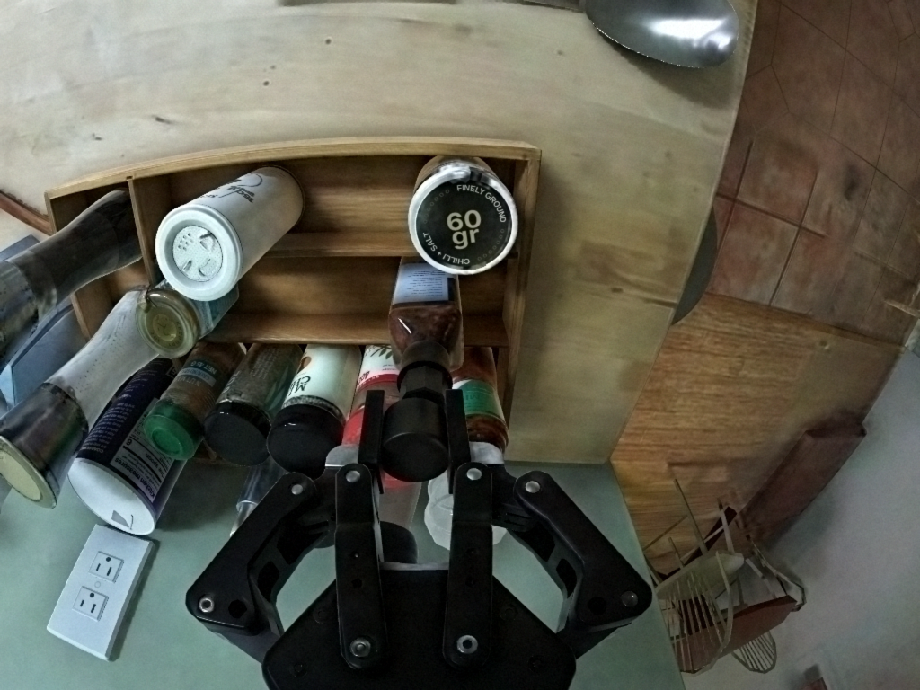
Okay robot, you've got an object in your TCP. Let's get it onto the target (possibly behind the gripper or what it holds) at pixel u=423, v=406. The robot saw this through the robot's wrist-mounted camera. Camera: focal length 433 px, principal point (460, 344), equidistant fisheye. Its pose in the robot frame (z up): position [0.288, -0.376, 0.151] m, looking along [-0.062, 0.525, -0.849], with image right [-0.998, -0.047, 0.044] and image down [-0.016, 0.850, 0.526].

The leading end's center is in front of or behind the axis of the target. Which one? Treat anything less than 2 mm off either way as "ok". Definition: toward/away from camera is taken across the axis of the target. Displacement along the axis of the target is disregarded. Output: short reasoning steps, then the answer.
Leading end at (414, 423), target at (423, 406)
Gap along the axis ≈ 15.0 mm
Pushed straight on, it lands at (416, 399)
Its miss has a component of 7.0 px toward the viewer
Scale that way ≈ 1.8 px/mm
Offset = 7.0 / 1.8 = 3.9 mm
Answer: in front
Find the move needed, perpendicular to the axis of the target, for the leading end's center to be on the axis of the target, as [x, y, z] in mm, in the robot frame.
[-3.0, 4.0, 0.0]
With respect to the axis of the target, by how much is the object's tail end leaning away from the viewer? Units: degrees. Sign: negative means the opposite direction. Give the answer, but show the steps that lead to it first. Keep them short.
If it were straight, the object would be seen about 42° from end-on
It's seen about 41° from end-on
Its tail end leans 42 - 41 = 1° toward the viewer, so its leading end points away from the viewer
Answer: -1
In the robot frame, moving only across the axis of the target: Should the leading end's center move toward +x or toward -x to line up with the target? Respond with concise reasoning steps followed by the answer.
Move to the right ≈ 3.1 mm, along [-1.00, 0.04, 0.00]
Move away from the viewer ≈ 3.9 mm, along [0.04, 1.00, 0.00]
x: 3.1 × -1.0 + 3.9 × 0.04 = -2.9 mm
Answer: -x
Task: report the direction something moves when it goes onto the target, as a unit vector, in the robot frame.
[0.00, 0.00, -1.00]
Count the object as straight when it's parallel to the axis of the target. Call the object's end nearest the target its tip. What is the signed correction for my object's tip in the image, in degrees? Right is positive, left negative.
2°
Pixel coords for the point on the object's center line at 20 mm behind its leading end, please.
(415, 459)
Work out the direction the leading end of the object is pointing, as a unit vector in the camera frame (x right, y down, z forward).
[-0.08, -0.51, 0.86]
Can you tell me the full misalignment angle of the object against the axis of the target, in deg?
2°
